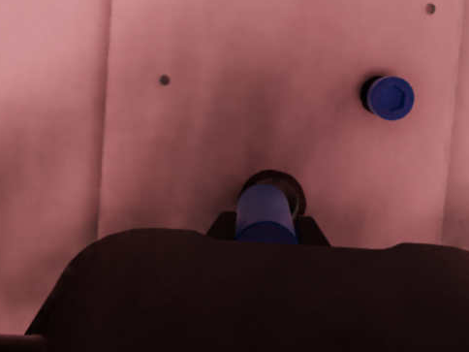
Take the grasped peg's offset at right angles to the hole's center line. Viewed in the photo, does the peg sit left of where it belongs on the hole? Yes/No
Yes

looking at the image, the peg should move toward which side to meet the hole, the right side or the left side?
the right side

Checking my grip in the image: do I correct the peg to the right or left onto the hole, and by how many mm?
Right, 3.1 mm
